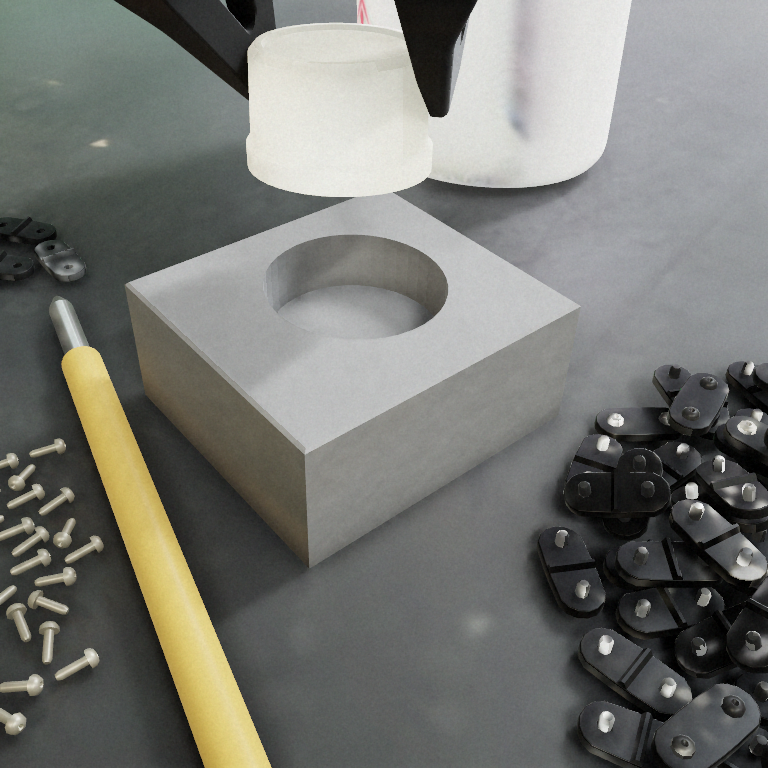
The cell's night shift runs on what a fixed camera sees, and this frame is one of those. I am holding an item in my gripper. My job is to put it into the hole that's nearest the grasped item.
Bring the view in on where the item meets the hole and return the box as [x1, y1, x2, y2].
[60, 0, 530, 470]
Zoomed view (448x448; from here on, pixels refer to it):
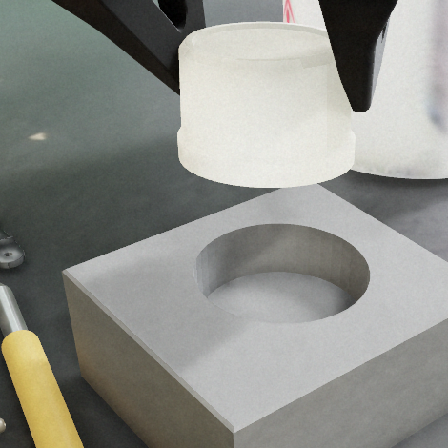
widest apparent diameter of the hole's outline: 177 px
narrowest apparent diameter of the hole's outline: 100 px
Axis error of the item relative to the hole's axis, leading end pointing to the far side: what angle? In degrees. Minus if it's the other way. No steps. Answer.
-6
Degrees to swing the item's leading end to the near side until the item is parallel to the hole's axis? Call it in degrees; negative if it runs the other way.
-6
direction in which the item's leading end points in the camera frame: [0.00, 0.83, 0.56]
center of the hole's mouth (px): (281, 269)
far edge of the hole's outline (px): (281, 222)
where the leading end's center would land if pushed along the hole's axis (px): (267, 265)
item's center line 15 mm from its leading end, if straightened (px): (266, 94)
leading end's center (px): (266, 157)
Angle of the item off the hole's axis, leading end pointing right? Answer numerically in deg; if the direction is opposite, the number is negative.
1
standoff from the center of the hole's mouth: 29 mm
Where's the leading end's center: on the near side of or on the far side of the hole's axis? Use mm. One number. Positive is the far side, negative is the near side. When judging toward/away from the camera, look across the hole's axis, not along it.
2
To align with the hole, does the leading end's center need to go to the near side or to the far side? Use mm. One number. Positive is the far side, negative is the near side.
-2
